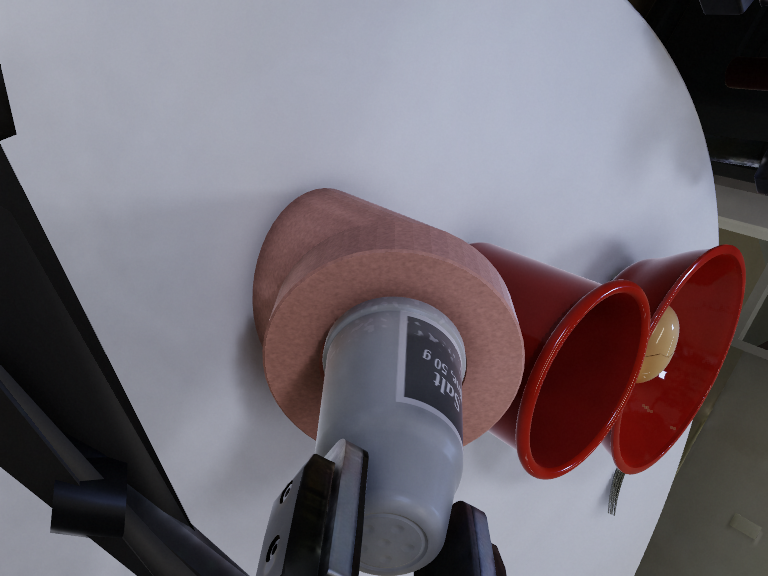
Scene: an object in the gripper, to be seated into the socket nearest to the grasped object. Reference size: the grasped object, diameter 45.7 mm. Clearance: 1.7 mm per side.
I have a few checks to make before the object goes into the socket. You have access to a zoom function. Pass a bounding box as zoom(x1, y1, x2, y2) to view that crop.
zoom(220, 186, 610, 576)
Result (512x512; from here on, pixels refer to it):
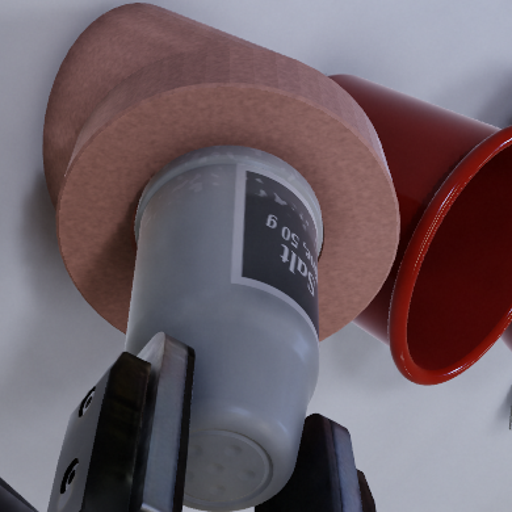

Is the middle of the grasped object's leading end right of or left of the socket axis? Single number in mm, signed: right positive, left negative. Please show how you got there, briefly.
Leading end at (229, 222), socket at (227, 238)
Gap along the axis ≈ 1.6 mm
Pushed straight in, it lands at (229, 218)
Its miss has a component of 1.7 px right
Scale that way ≈ 3.97 px/mm
Offset = 1.7 / 3.97 = 0.4 mm
So: +0.4

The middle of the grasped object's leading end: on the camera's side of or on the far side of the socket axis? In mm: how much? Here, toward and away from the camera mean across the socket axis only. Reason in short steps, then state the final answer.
Leading end at (229, 222), socket at (227, 238)
Gap along the axis ≈ 1.6 mm
Pushed straight in, it lands at (229, 218)
Its miss has a component of 19.7 px towards the camera
Scale that way ≈ 3.23 px/mm
Offset = 19.7 / 3.23 = 6.1 mm
So: camera's side, 6.1 mm

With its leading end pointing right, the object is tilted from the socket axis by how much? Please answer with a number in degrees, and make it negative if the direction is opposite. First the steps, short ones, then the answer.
Leading end at (229, 222)
50 mm back along its center line: (220, 372)
If it were straight, that would be at (226, 371)
The difference has a component of 6.0 px left
At about 5.12 px/mm, that's 6.0 / 5.12 = 1.2 mm
Its tail end leans asin(1.2 / 50) = 1° that way, so its leading end points right
So: +1
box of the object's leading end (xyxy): [137, 143, 321, 293]
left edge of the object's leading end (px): (137, 219)
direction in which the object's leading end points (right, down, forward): [0.05, -0.49, 0.87]
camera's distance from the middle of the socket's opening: 20.9 cm
